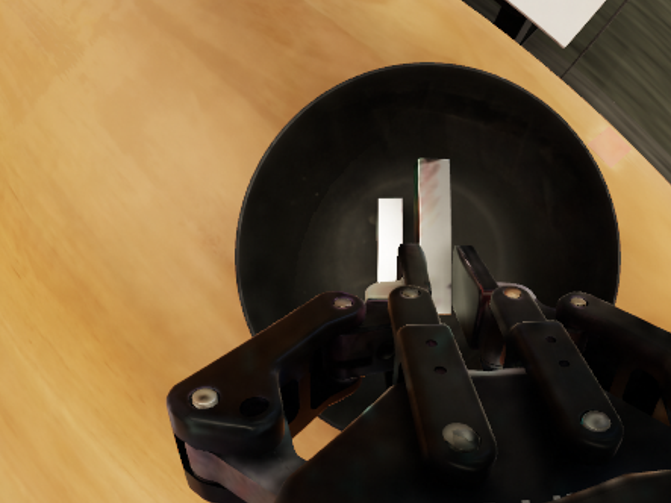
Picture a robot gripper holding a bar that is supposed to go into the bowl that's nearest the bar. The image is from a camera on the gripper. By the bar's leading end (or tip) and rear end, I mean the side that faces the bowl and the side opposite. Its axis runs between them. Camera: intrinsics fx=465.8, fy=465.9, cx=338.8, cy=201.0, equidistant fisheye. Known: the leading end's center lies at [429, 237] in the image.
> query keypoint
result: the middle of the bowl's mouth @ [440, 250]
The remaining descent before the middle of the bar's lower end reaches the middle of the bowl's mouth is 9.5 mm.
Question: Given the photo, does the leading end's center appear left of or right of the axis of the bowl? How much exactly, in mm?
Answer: 5.8 mm left
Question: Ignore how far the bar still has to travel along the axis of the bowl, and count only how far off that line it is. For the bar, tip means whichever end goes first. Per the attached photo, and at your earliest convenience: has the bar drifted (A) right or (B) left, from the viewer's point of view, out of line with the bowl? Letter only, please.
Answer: B
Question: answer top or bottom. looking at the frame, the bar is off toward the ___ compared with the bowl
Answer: top
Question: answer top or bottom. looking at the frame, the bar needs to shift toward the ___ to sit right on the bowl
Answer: bottom
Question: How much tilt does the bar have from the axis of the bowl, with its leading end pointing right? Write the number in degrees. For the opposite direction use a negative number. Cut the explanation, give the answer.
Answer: -1.9
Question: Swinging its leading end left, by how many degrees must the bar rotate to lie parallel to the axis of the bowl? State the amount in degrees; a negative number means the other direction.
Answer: -1.9
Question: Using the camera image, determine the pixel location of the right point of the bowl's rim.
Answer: [618, 244]
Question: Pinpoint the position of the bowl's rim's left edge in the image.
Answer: [238, 251]
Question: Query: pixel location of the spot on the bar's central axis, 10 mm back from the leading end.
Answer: [434, 235]
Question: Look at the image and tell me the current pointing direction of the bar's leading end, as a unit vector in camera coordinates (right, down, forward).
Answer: [0.02, 0.18, 0.98]
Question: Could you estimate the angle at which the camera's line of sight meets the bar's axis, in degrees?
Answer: 11.7
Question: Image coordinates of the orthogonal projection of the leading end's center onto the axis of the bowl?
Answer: [444, 248]
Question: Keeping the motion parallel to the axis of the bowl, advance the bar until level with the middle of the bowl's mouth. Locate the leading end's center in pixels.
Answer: [426, 240]
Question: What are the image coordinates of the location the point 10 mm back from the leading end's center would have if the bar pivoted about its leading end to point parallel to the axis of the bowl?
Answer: [433, 234]
